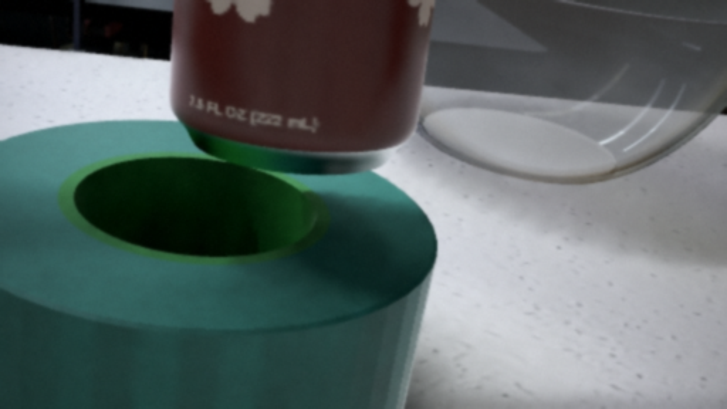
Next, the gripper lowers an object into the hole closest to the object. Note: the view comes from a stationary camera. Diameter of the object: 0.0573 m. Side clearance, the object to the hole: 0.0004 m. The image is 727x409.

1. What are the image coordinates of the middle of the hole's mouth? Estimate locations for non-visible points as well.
[198, 201]
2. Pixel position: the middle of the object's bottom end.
[291, 147]
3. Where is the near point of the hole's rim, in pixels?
[186, 255]
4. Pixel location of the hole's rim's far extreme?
[207, 159]
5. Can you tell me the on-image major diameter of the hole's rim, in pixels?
243 px
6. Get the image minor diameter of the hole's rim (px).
98 px
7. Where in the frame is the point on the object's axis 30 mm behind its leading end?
[303, 18]
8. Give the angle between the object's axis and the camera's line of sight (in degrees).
75.1 deg
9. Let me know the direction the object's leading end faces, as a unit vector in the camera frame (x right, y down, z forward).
[-0.12, 0.94, 0.31]
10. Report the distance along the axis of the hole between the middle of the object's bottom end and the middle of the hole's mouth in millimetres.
18.6 mm
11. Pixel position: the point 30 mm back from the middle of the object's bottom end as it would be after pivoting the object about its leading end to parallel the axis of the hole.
[309, 20]
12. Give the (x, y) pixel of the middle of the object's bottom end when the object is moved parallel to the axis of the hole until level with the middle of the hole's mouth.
[281, 218]
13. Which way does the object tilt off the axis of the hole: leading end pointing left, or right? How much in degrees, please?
Right, 2.2 deg
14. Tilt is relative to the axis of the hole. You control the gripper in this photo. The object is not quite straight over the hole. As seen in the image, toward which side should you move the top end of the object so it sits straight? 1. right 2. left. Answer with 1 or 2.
1
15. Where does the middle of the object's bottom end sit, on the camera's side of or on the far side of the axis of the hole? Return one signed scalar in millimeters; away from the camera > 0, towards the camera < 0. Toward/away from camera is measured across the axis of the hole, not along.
-4.5
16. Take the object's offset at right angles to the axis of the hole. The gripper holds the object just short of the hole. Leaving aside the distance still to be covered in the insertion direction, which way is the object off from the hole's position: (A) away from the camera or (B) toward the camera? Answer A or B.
B
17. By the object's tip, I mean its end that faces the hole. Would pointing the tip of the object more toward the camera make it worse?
Yes
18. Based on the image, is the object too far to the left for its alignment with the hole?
No
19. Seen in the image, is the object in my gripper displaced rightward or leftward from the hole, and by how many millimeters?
Rightward, 20.4 mm
